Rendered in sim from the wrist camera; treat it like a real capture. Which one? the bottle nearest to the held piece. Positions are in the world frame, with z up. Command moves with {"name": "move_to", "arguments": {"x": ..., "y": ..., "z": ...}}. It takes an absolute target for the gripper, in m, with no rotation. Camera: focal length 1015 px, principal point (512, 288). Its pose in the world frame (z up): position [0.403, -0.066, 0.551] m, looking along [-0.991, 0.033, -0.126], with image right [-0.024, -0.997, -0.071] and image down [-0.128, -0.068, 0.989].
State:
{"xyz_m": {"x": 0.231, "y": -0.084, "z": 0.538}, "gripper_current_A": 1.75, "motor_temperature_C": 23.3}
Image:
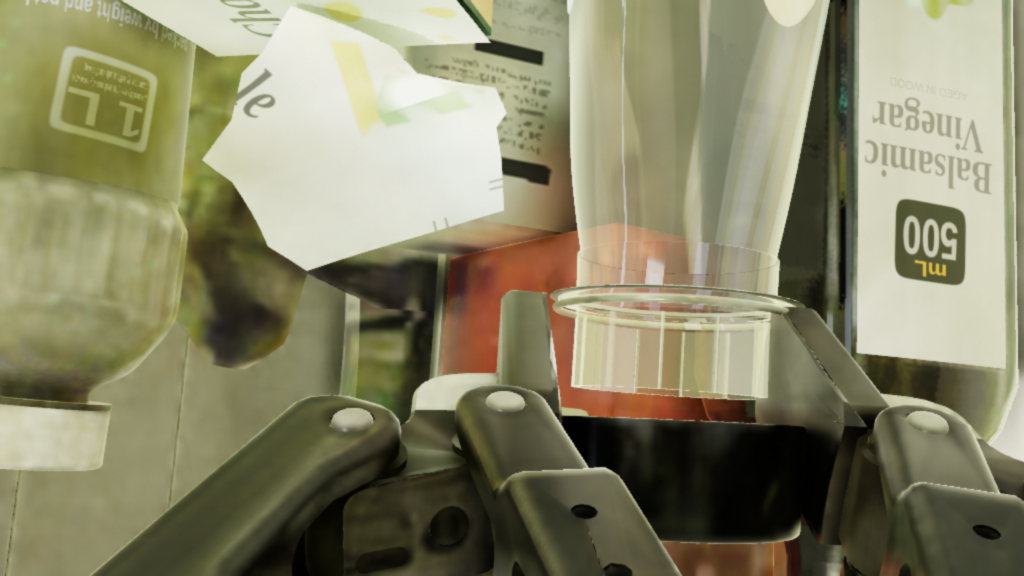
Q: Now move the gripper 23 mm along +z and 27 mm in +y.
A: {"name": "move_to", "arguments": {"x": 0.231, "y": -0.057, "z": 0.561}}

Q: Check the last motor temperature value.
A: 23.3 C
